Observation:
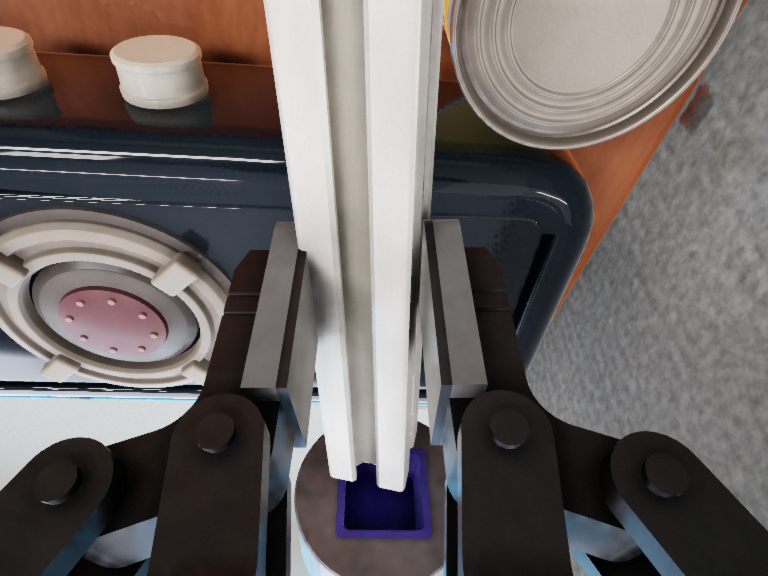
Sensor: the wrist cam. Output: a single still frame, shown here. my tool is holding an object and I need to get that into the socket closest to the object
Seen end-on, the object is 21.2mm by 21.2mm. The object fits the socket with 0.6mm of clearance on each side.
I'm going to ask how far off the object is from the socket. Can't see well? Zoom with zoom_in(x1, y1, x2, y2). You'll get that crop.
zoom_in(160, 166, 570, 576)
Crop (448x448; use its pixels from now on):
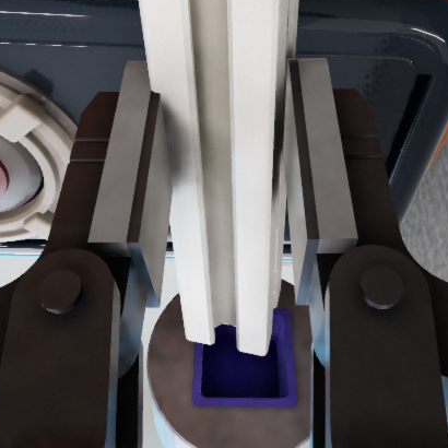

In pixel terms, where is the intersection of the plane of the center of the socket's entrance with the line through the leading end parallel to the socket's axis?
(232, 328)

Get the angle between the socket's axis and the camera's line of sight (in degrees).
23 degrees

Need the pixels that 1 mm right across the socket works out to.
3.7

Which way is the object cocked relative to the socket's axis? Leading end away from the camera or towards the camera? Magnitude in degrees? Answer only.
Towards, 5 degrees

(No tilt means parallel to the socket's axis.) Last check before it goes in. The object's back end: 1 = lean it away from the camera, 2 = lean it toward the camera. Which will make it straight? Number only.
2

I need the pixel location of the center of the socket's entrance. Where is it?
(244, 353)

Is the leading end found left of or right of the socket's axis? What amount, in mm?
Left, 3.9 mm

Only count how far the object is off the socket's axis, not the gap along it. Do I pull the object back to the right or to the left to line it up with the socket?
right

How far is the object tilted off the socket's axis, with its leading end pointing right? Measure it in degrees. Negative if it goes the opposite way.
5

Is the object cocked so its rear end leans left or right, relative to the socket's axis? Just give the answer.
Left

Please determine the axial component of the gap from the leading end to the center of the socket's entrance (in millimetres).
10.2 mm

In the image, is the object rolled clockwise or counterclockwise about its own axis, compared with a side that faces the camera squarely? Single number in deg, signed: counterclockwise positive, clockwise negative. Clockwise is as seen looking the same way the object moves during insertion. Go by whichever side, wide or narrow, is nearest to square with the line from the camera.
-15

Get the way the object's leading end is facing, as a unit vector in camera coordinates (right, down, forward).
[0.01, 0.77, 0.63]

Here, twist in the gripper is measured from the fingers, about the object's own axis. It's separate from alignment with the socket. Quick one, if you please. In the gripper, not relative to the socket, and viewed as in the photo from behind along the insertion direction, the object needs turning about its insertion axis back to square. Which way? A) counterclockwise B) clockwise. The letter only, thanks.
A

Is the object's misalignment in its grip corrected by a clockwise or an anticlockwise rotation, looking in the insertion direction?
Anticlockwise

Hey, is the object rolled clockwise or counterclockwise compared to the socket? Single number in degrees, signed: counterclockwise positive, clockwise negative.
-14

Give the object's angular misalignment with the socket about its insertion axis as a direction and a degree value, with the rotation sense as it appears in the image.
clockwise 14 deg

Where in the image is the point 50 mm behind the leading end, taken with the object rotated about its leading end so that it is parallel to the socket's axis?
(248, 190)

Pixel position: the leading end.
(234, 311)

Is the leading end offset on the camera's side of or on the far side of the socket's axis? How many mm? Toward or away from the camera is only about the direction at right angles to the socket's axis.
Far side, 6.5 mm

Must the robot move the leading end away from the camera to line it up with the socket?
No
